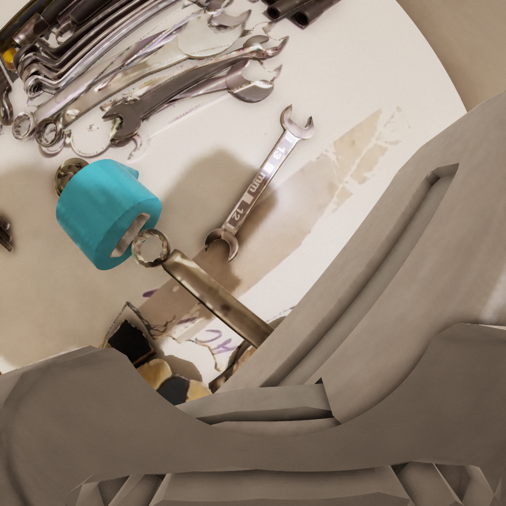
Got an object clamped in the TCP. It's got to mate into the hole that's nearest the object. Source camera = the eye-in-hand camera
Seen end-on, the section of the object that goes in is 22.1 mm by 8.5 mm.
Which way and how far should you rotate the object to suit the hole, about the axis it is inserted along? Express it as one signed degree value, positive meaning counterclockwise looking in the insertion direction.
+8°
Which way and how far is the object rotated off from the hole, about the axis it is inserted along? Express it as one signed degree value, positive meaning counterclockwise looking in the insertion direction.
-8°
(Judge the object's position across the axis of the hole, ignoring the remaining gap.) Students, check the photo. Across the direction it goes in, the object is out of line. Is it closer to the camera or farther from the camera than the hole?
Farther
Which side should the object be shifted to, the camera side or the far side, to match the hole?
The camera side, 8.9 mm.
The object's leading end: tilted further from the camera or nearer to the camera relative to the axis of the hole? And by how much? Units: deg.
5° further
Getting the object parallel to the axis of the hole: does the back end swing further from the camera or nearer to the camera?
Further
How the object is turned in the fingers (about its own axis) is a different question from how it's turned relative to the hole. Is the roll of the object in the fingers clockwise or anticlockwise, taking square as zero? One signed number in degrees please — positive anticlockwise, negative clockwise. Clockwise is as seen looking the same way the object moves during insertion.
-8
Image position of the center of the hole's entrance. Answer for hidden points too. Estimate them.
x=130, y=235
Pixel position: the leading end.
x=137, y=236
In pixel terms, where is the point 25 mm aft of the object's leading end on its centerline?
x=168, y=264
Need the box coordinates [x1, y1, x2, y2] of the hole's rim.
[110, 213, 149, 255]
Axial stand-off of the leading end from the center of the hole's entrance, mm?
0.4 mm
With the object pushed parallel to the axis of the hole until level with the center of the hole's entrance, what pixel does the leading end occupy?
x=137, y=236
